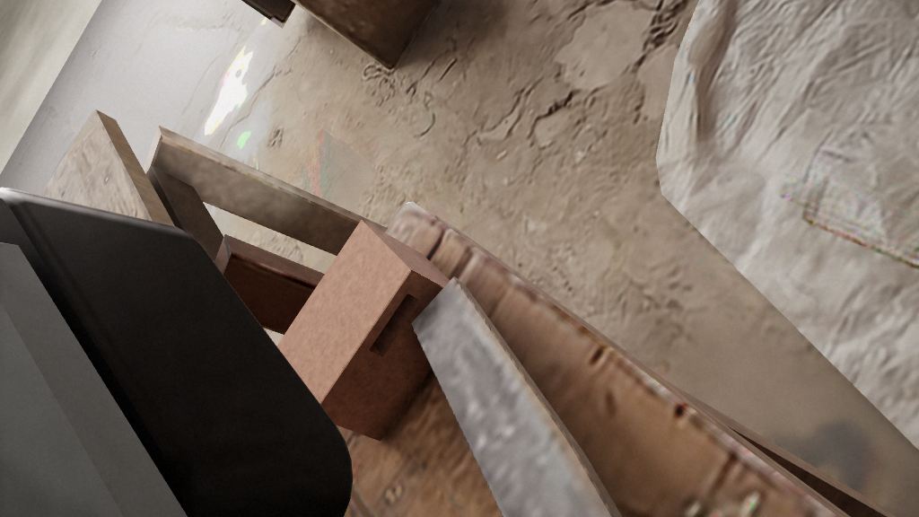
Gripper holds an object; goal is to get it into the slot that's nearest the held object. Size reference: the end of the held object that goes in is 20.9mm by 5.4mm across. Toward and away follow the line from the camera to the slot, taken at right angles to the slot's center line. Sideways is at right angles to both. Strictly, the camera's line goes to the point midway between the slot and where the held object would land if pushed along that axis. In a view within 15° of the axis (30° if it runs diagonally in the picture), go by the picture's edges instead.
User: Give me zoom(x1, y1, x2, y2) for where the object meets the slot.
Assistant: zoom(330, 170, 650, 490)
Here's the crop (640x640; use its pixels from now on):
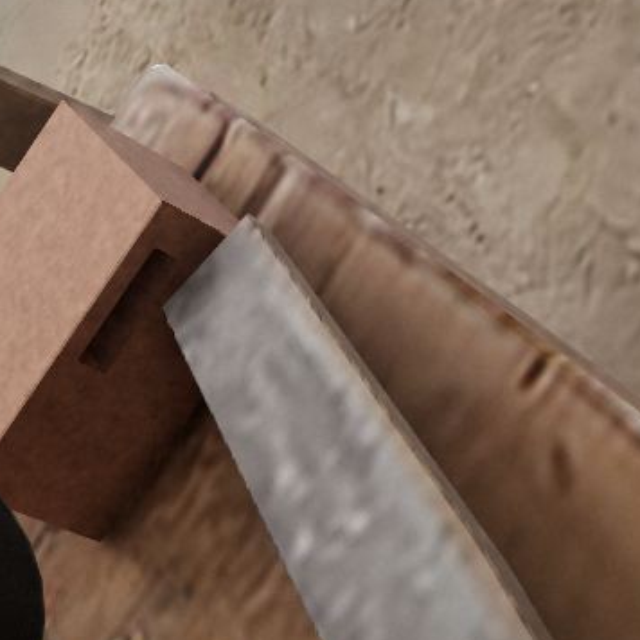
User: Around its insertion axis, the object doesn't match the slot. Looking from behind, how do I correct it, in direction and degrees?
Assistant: Counter-clockwise by 8°
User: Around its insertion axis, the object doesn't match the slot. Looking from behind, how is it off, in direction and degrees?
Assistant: Clockwise by 8°
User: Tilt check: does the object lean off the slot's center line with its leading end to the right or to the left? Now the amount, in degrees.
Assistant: right, 8°
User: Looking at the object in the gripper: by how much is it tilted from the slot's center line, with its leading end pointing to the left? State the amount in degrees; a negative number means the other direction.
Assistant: -8
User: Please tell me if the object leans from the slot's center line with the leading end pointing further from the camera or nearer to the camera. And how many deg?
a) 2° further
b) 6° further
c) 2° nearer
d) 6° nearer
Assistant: b
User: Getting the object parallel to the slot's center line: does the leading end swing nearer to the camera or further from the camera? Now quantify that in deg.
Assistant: nearer, 6°
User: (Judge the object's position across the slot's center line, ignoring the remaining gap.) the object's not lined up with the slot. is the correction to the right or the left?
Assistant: to the left
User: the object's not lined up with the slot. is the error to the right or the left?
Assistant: to the right
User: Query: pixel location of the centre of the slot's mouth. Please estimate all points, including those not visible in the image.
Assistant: [130, 311]
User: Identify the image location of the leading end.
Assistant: [215, 265]
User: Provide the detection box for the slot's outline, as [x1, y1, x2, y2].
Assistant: [76, 246, 182, 373]
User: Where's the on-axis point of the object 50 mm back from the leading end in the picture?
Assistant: [319, 446]
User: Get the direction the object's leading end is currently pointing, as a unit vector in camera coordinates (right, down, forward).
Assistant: [-0.29, -0.43, 0.85]
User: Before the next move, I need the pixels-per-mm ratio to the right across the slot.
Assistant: 6.5
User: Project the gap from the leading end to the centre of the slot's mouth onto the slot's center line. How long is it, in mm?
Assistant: 2.6 mm
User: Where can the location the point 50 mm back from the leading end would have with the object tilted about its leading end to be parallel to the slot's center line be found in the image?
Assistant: [381, 433]
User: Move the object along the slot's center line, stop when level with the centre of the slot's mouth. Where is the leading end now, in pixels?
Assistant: [208, 257]
